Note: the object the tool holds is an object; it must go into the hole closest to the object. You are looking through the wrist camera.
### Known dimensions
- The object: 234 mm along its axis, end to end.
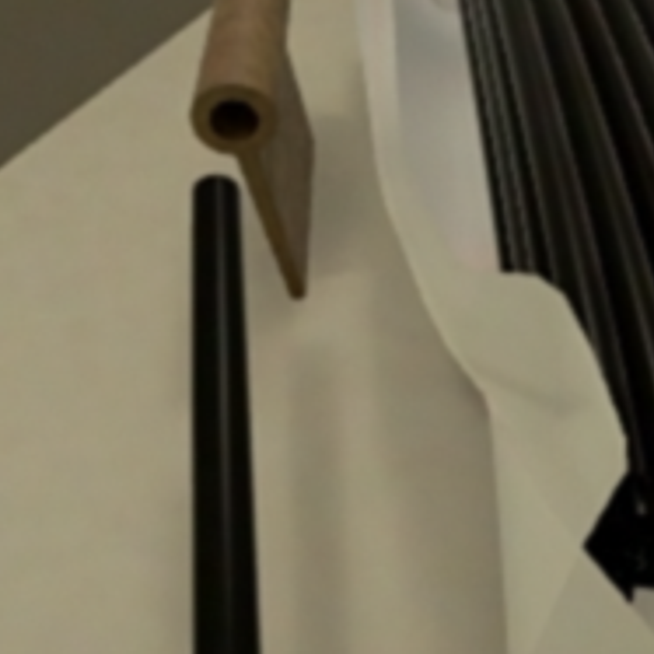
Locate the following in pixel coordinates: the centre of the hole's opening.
(233, 120)

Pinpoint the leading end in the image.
(216, 191)

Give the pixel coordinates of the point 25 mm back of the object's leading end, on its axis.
(218, 301)

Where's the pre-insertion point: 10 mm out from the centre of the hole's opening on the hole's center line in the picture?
(228, 151)

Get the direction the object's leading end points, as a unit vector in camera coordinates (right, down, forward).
[-0.03, -0.61, 0.79]

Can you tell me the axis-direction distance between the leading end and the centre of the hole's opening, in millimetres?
24

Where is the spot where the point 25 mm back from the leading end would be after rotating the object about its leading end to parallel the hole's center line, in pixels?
(199, 290)

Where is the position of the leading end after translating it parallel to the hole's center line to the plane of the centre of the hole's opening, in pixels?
(229, 113)

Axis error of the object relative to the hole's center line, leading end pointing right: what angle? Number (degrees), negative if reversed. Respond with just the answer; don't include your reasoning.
-7.5

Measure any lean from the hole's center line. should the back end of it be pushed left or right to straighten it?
left

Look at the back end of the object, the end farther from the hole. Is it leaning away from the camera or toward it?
Away

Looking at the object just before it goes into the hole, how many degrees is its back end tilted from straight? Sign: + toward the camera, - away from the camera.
-4.3°

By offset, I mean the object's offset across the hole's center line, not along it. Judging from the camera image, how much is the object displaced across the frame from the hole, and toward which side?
1 mm toward the left

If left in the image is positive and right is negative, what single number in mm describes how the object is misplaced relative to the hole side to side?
+1 mm

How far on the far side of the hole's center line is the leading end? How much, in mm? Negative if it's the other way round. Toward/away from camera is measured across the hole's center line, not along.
-1

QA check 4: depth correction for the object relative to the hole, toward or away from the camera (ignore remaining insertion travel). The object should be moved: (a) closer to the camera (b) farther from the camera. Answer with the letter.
b
